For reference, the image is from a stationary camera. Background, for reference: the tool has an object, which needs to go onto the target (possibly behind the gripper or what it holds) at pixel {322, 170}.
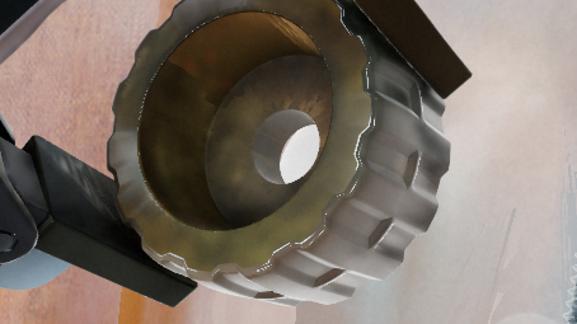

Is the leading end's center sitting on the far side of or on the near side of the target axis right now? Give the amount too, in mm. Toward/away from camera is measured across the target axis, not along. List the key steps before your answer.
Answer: Leading end at (313, 160), target at (322, 170)
Gap along the axis ≈ 9.1 mm
Pushed straight on, it lands at (332, 167)
Its miss has a component of 8.3 px to the near side
Scale that way ≈ 4.07 px/mm
Offset = 8.3 / 4.07 = 2.0 mm
Final answer: 2.0 mm to the near side
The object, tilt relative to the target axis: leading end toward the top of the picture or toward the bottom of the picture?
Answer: down
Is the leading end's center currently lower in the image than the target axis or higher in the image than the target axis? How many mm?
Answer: 1.5 mm higher
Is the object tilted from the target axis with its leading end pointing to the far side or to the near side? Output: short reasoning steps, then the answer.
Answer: If it were straight, the object would be seen about 28° from end-on
It's seen about 32° from end-on
Its back end leans 32 - 28 = 4° to the far side, so its leading end points to the near side
Final answer: near side
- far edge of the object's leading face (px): (204, 122)
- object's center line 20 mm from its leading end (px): (264, 135)
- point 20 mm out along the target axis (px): (278, 155)
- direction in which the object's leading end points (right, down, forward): [0.42, 0.20, 0.88]
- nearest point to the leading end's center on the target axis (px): (303, 164)
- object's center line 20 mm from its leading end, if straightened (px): (266, 143)
